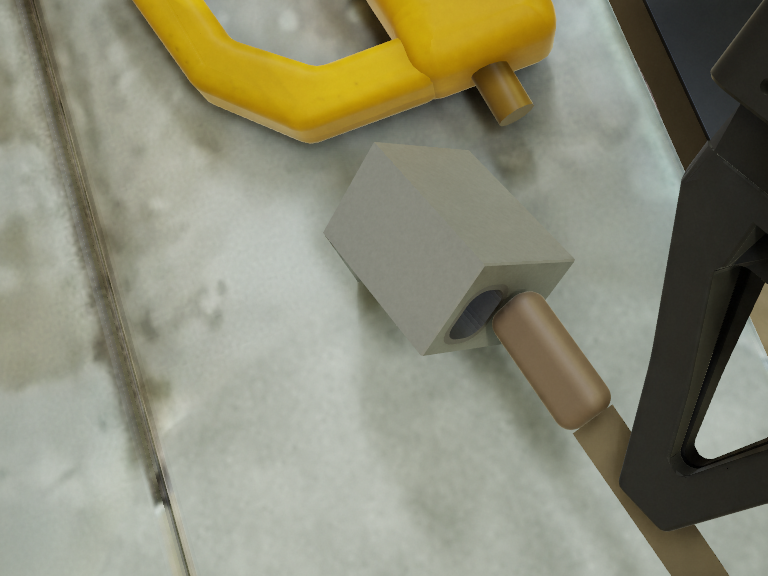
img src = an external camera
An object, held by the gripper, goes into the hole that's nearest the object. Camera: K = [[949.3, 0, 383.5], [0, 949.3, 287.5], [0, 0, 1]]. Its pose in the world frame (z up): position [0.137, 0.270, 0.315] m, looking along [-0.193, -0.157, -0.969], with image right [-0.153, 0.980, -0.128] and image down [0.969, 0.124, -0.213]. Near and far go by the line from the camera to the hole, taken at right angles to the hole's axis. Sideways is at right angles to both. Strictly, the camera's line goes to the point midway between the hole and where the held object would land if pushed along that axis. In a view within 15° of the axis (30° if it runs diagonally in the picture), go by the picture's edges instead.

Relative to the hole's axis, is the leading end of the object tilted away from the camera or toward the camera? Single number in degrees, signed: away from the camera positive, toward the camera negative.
-11.2
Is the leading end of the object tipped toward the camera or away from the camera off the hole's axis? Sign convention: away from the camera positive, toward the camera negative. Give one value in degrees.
-11.2
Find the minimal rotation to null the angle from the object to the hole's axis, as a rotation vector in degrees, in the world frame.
[8, -9, 5]
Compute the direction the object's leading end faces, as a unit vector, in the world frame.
[-0.75, -0.66, -0.06]
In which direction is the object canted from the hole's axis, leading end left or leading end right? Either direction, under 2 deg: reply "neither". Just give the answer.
right
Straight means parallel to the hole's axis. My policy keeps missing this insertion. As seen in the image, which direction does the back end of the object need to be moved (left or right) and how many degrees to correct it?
Right, 6.4 degrees
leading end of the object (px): [509, 302]
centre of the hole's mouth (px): [476, 314]
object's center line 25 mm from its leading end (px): [571, 390]
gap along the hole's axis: 1.8 mm
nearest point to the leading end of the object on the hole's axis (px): [480, 320]
